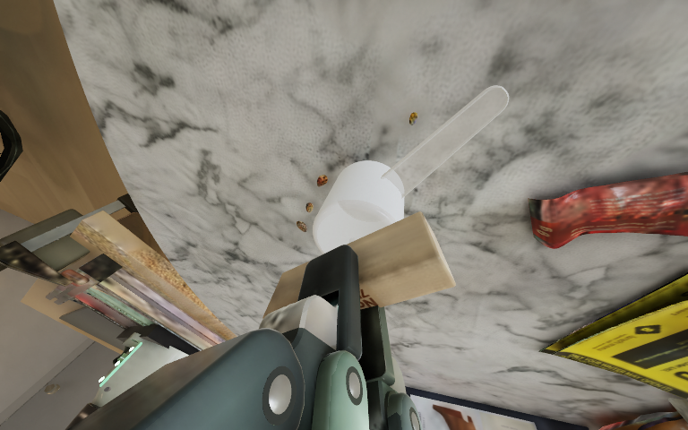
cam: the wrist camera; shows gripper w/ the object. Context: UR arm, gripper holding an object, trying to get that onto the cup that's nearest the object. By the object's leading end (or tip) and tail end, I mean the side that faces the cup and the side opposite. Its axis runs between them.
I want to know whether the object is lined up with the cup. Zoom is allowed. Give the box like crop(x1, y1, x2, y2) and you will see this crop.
crop(250, 160, 470, 380)
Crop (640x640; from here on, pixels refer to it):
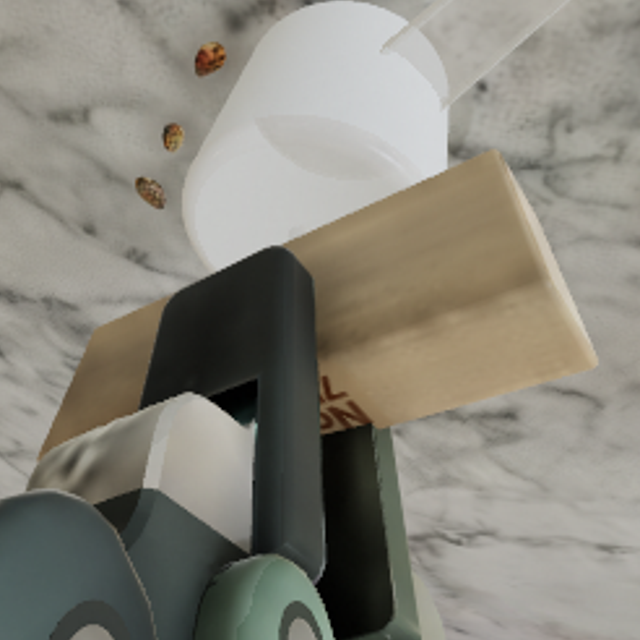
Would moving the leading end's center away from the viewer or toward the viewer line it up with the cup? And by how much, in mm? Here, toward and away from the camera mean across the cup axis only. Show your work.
Leading end at (289, 279), cup at (303, 241)
Gap along the axis ≈ 6.1 mm
Pushed straight on, it lands at (296, 253)
Its miss has a component of 13.2 px away from the viewer
Scale that way ≈ 4.26 px/mm
Offset = 13.2 / 4.26 = 3.1 mm
Final answer: Toward, 3.1 mm
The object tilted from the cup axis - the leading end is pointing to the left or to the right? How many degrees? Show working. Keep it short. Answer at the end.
Leading end at (289, 279)
10 mm back along its center line: (283, 329)
If it were straight, that would be at (274, 330)
The difference has a component of 8.6 px to the right
At about 6.87 px/mm, that's 8.6 / 6.87 = 1.3 mm
Its tail end leans asin(1.3 / 10) = 7° that way, so its leading end points to the left
Final answer: Left, 7 degrees
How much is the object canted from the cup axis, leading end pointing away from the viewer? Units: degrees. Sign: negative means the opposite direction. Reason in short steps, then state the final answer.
If it were straight, the object would be seen about 49° from end-on
It's seen about 45° from end-on
Its tail end leans 49 - 45 = 4° toward the viewer, so its leading end points away from the viewer
Final answer: 4
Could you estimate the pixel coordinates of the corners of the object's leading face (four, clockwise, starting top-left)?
(93, 326), (496, 144), (538, 219), (146, 373)
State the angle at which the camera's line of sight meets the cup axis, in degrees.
45 degrees
